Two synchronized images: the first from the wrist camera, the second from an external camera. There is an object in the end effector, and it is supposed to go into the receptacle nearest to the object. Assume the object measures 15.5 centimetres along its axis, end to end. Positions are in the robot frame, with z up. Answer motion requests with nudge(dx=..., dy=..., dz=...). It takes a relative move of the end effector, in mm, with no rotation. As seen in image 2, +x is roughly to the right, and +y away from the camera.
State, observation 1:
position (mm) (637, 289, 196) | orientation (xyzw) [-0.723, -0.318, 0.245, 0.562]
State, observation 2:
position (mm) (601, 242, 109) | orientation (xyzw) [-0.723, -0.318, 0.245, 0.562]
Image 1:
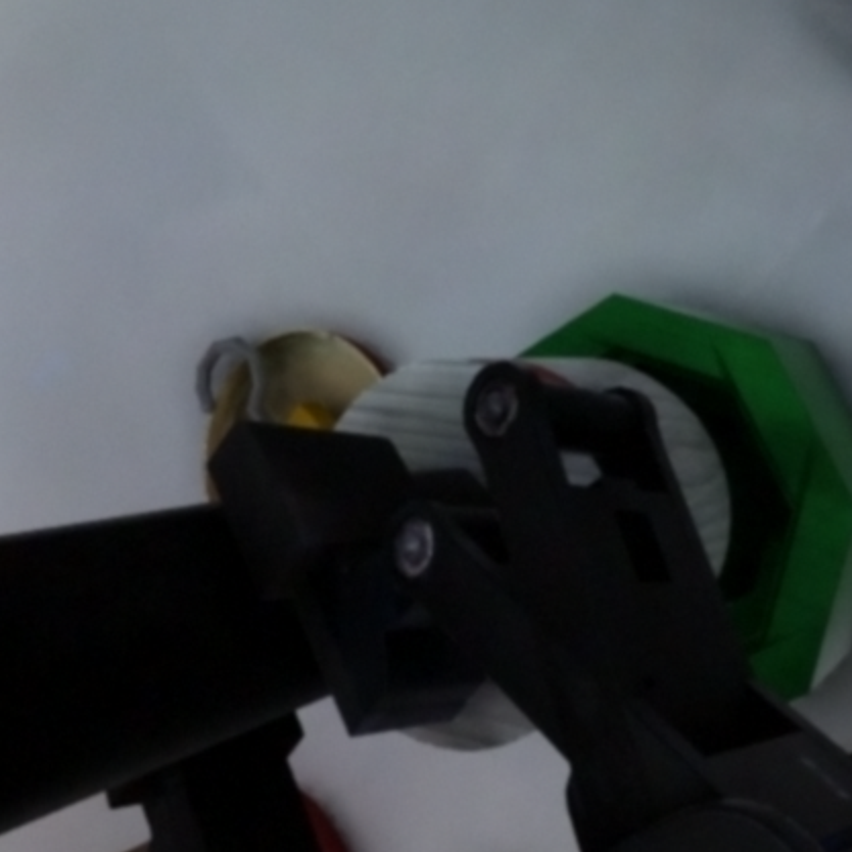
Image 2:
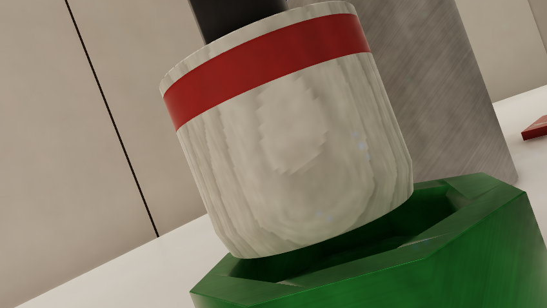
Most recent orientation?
[-0.723, -0.318, 0.245, 0.562]
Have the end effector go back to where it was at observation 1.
nudge(dx=36, dy=47, dz=87)
